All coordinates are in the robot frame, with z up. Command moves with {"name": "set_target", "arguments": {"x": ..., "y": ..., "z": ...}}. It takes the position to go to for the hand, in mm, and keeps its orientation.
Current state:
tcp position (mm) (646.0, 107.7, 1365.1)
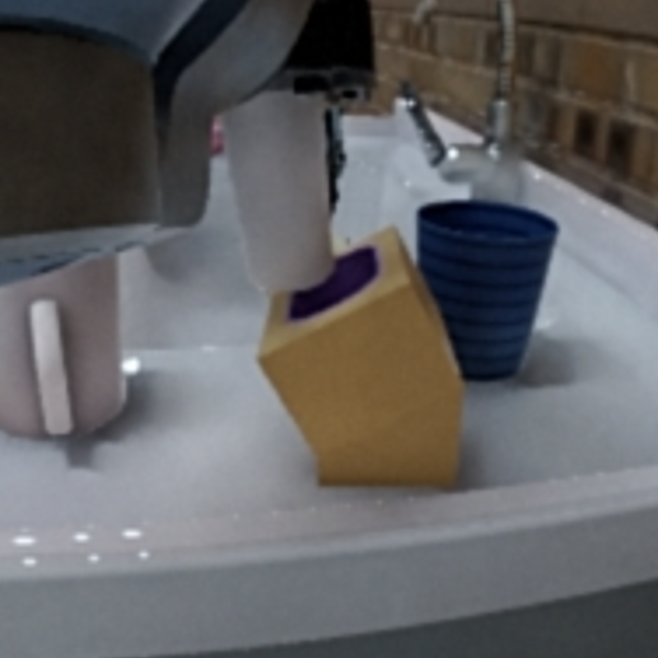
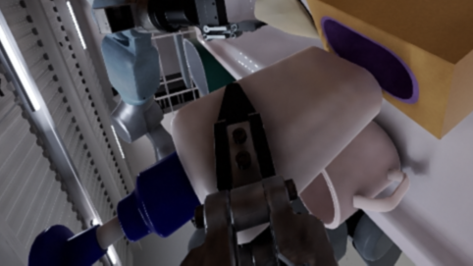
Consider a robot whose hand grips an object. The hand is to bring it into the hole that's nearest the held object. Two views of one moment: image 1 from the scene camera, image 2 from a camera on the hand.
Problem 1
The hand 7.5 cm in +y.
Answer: {"name": "set_target", "arguments": {"x": 646.0, "y": 182.7, "z": 1365.1}}
